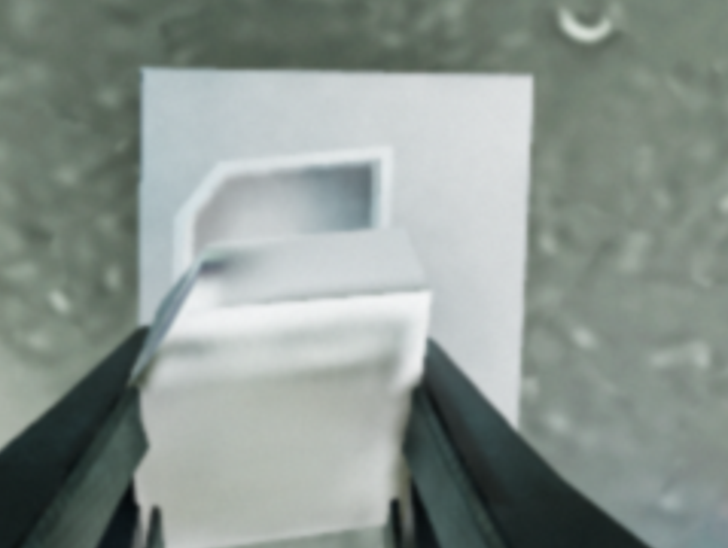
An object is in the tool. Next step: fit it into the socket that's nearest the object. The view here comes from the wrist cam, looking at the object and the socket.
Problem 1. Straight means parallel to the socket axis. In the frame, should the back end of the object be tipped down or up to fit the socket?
up
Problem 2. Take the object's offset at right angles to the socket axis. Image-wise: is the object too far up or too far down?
Too far down
